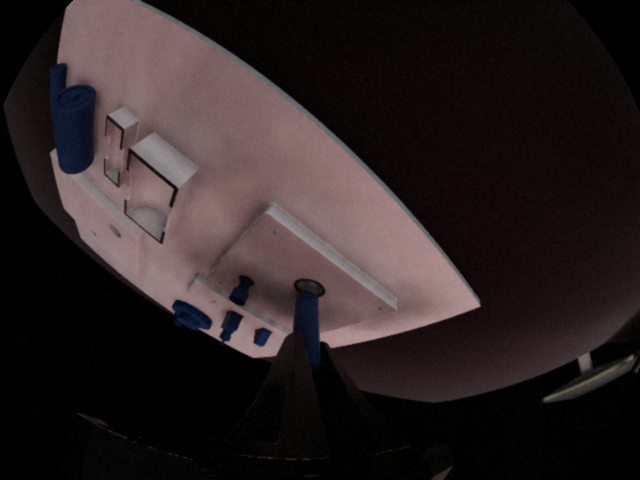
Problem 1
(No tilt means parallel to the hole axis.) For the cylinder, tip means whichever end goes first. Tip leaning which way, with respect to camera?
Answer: Away from the camera.

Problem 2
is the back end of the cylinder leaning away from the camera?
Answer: no

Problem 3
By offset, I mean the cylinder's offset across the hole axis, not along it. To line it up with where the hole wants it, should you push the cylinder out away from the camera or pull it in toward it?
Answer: Pull in

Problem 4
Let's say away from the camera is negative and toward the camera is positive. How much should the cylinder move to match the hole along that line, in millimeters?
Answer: +4.4 mm

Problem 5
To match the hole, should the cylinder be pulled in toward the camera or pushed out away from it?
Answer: Pulled in

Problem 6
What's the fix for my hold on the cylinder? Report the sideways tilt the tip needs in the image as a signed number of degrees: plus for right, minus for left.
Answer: 12.1°
